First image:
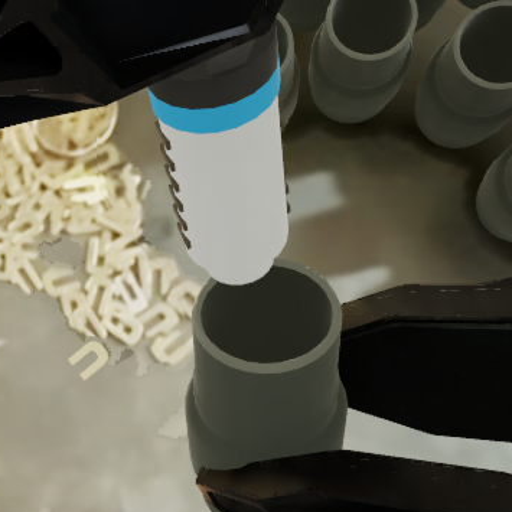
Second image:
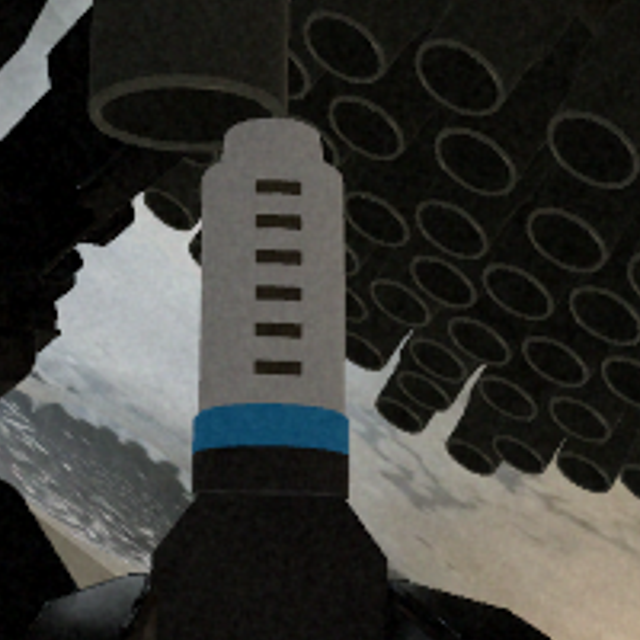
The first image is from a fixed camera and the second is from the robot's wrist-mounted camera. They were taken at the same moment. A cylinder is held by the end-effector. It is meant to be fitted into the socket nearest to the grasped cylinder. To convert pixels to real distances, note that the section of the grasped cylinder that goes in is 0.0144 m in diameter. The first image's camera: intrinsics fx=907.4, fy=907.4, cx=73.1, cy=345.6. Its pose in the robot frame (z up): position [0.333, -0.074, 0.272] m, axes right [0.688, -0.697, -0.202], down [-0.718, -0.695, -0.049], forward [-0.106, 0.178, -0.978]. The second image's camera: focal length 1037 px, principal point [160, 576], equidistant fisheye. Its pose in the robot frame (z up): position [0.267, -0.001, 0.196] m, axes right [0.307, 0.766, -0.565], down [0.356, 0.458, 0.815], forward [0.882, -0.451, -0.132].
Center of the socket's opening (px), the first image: [265, 309]
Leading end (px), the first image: [239, 258]
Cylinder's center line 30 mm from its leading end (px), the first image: [214, 93]
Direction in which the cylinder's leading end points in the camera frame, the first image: [0.24, 0.59, 0.77]
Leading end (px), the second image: [272, 137]
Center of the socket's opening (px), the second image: [186, 120]
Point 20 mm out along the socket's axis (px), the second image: [181, 301]
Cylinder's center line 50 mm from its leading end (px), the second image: [267, 618]
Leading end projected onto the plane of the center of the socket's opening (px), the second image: [273, 122]
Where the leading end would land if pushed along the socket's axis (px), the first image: [239, 267]

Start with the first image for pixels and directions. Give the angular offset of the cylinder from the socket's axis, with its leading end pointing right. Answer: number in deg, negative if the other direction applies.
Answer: 3.7

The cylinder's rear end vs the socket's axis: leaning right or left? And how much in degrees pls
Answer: Left, 3.7 degrees

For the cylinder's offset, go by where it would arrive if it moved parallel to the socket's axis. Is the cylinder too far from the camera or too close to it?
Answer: Too far from the camera, by 8 mm.

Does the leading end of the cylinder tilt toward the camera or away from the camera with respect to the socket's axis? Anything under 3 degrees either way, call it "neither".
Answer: neither
